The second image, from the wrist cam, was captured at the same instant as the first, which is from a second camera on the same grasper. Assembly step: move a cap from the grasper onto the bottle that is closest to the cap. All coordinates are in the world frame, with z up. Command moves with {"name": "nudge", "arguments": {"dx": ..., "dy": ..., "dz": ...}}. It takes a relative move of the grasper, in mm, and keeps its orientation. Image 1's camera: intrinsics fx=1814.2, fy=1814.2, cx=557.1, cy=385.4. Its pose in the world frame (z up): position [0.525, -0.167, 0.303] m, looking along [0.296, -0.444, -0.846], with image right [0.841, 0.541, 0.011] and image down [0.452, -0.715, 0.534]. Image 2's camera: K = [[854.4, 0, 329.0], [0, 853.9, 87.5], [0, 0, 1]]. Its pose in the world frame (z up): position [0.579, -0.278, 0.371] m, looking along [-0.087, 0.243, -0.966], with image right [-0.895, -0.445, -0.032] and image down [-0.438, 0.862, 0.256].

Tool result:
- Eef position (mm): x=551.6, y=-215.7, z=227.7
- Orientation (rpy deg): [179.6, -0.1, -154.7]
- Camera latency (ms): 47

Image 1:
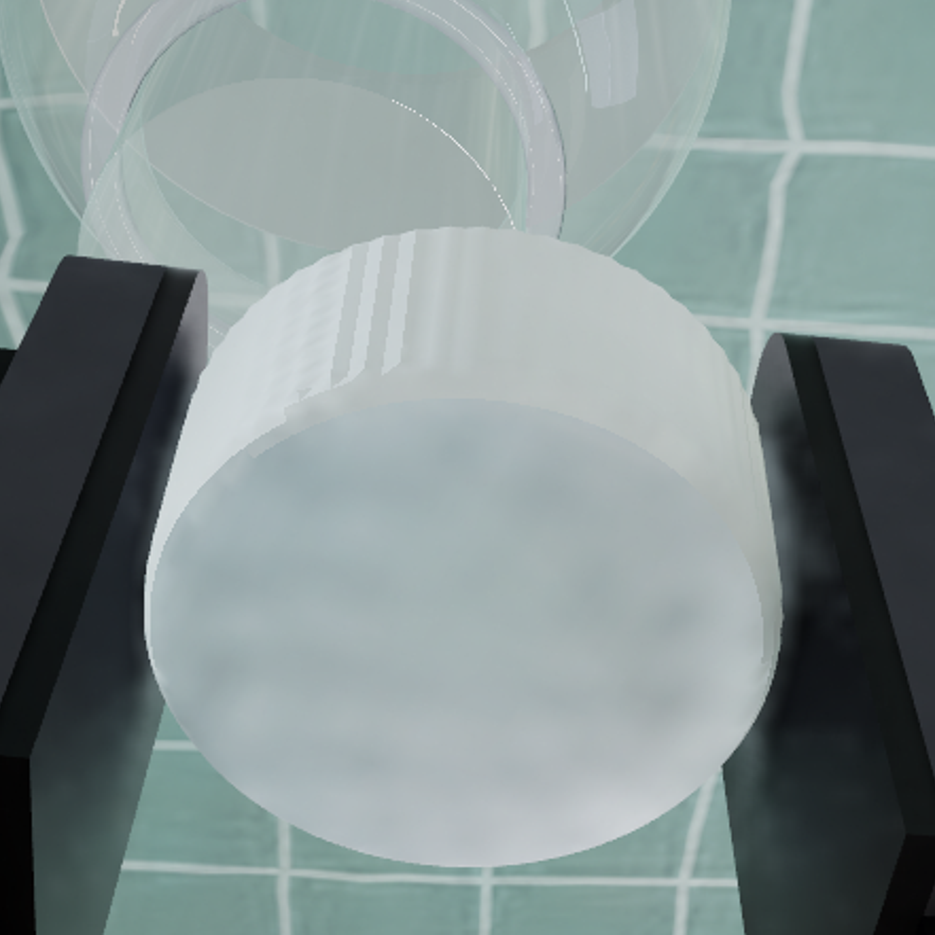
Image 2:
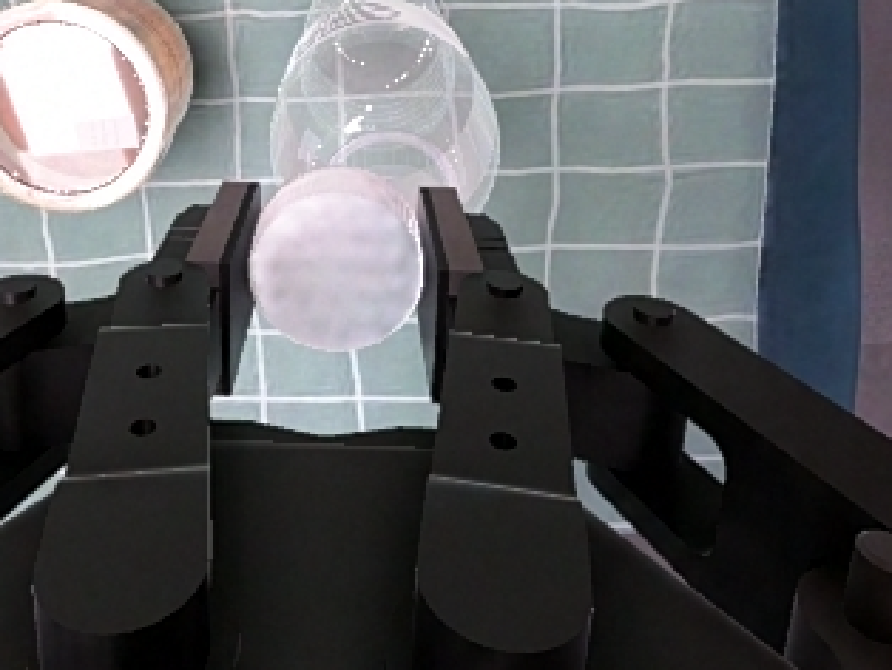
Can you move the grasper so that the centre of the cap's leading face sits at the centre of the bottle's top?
{"name": "nudge", "arguments": {"dx": -10.7, "dy": -2.3, "dz": -14.3}}
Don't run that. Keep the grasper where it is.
{"name": "nudge", "arguments": {"dx": 0.0, "dy": 0.0, "dz": 0.0}}
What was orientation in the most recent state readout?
[179.6, -0.1, -154.7]
